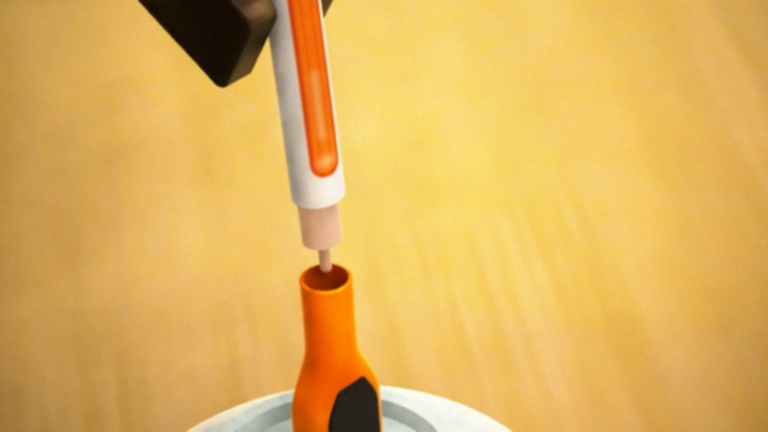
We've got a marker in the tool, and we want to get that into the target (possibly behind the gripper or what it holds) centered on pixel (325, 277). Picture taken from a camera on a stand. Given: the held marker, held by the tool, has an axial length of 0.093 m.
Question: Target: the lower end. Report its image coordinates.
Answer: x=326, y=271

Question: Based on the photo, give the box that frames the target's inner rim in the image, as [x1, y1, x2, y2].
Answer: [303, 264, 348, 290]

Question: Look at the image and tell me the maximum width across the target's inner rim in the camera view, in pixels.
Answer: 46 px

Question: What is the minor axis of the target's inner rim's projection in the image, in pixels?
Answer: 26 px

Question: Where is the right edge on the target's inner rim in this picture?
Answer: x=348, y=275

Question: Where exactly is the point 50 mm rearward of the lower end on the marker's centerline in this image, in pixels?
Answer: x=294, y=42

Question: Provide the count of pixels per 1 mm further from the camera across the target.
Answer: 3.0

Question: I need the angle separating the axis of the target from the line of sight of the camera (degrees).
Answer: 55°

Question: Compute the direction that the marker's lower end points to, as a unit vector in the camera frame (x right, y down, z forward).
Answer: [0.11, 0.85, 0.52]

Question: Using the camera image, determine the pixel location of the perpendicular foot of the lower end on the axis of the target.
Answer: x=325, y=271

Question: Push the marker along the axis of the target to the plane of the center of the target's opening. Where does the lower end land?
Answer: x=327, y=277

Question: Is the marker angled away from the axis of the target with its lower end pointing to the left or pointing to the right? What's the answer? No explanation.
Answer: right

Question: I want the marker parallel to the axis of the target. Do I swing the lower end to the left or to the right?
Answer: left

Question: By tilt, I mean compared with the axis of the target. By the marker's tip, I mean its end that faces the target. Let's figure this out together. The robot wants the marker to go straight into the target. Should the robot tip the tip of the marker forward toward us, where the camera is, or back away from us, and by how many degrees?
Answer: Back away from us, 3 degrees.

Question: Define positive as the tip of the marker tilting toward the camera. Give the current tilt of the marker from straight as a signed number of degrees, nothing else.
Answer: 3

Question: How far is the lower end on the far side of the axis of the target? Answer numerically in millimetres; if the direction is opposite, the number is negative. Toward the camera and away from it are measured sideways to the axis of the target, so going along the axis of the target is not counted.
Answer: 0.1
